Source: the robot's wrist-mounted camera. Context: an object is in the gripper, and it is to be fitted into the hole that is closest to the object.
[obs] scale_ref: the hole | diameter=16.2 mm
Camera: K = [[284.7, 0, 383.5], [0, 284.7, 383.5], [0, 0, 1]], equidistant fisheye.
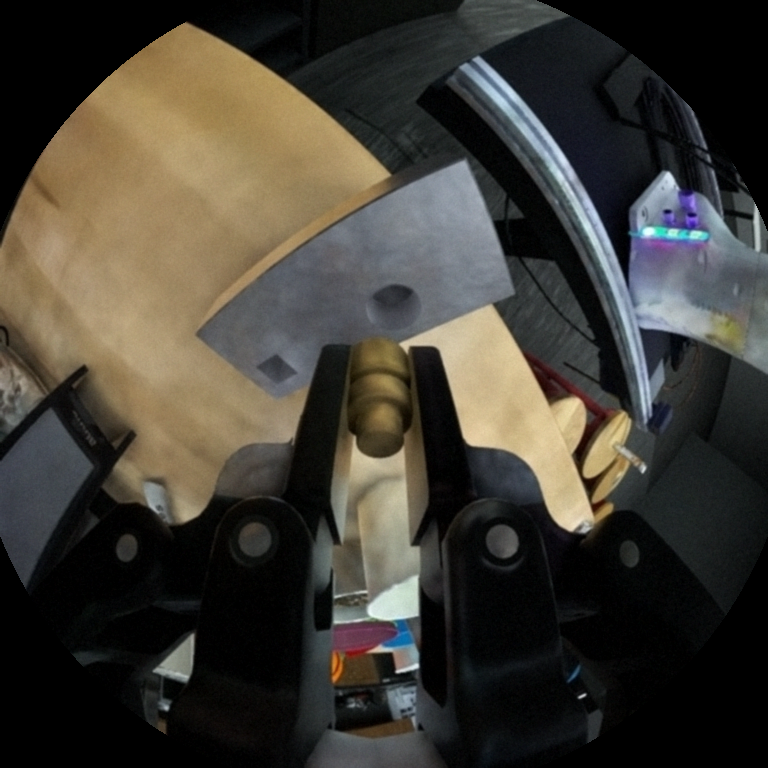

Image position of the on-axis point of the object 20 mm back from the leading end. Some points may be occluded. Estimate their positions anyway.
(378, 427)
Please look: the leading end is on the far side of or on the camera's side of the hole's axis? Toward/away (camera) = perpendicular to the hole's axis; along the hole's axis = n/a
far side
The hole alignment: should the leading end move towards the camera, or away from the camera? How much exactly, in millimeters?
towards, 1 mm
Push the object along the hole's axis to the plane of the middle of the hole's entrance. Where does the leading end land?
(375, 314)
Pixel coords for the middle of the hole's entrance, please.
(393, 308)
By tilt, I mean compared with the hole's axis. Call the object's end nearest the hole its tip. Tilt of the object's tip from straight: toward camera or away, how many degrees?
Away, 11°
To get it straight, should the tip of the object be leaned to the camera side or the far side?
Lean it 11° to the camera side.
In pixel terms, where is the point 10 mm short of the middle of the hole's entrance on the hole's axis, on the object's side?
(396, 330)
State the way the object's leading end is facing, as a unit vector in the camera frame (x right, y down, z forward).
[-0.04, -0.62, 0.78]
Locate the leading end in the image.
(376, 364)
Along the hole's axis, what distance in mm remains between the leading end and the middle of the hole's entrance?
21 mm
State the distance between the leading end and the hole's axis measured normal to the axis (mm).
6 mm
